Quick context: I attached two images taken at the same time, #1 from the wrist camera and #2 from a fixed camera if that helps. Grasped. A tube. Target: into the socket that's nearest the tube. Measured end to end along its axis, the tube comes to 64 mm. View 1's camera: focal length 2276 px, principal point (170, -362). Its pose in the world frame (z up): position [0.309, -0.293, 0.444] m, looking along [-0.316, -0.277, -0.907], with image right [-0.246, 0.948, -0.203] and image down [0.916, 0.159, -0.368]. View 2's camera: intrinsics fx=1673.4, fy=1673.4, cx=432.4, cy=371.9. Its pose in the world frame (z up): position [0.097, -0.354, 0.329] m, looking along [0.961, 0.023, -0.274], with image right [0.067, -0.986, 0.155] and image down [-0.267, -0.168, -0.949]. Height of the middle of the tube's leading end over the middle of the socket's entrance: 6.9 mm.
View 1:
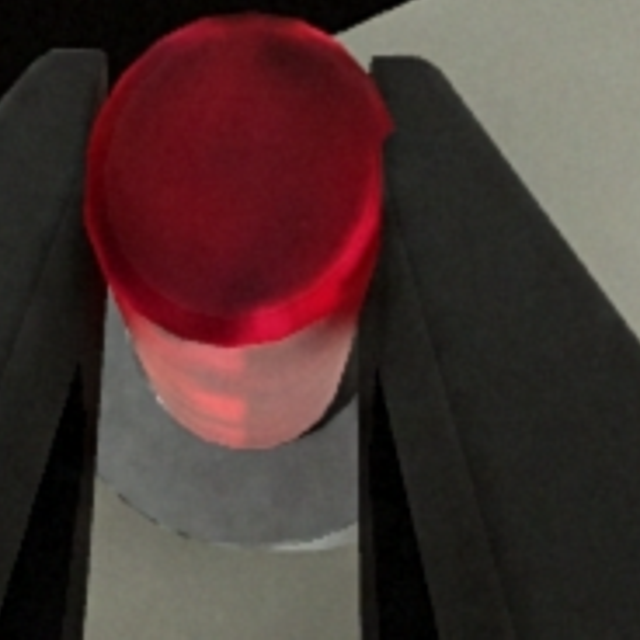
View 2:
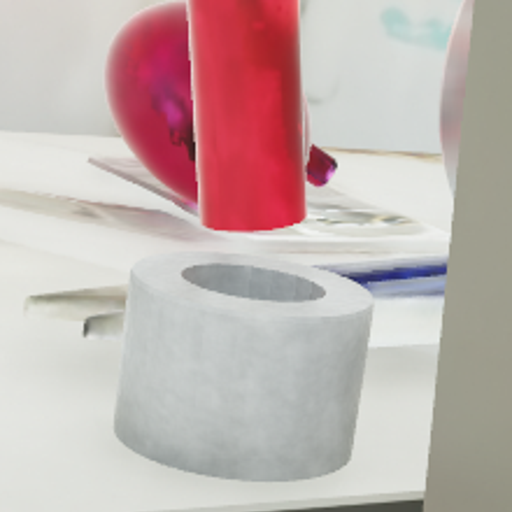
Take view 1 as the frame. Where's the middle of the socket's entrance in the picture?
(249, 316)
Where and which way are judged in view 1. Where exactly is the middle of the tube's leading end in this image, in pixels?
(243, 352)
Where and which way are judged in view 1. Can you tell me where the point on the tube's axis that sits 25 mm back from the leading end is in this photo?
(223, 298)
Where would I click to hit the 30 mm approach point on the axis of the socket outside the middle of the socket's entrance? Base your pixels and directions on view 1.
(162, 267)
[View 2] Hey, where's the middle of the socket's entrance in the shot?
(254, 282)
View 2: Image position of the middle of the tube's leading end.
(253, 223)
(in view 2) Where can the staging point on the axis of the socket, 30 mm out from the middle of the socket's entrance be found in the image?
(285, 43)
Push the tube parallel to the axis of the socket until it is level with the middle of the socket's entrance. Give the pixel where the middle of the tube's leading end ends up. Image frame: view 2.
(246, 276)
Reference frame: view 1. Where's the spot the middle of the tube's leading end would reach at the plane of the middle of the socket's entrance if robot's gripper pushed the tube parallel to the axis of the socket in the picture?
(260, 360)
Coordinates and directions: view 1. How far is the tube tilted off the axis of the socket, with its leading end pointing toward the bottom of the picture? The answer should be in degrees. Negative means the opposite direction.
+2
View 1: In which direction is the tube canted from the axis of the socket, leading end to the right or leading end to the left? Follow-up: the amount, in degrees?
7 degrees left
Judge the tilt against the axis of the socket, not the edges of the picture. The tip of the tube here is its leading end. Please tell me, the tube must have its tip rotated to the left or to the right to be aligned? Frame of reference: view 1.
To the right.
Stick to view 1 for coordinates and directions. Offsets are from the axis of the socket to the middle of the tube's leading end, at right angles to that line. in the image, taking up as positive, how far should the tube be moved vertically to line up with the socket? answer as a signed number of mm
+3 mm
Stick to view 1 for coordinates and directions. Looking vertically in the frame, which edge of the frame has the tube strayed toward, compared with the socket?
The bottom edge
